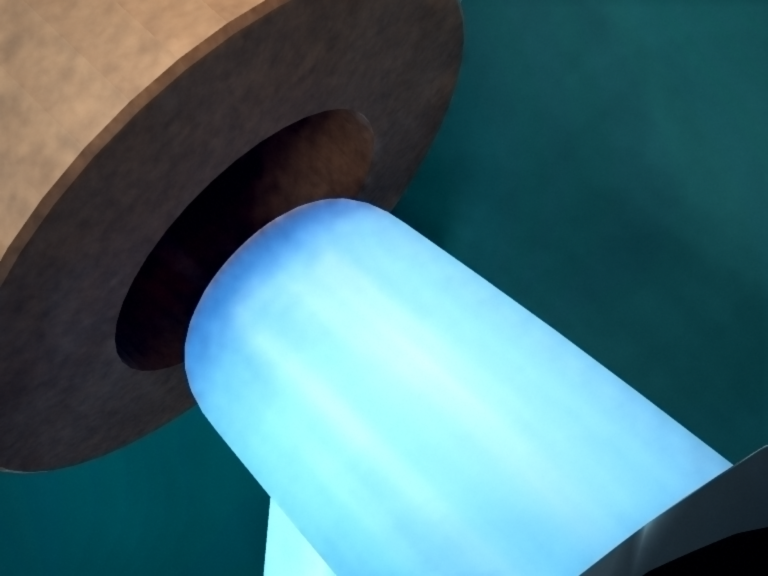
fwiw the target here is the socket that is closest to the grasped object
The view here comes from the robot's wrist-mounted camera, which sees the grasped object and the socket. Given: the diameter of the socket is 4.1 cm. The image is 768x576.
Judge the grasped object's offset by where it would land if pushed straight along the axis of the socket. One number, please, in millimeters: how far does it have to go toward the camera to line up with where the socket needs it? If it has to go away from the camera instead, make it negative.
-2.8 mm

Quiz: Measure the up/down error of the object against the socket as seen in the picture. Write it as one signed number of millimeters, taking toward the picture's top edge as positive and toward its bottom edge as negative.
-2.2 mm

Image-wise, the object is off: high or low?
Low

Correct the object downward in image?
No
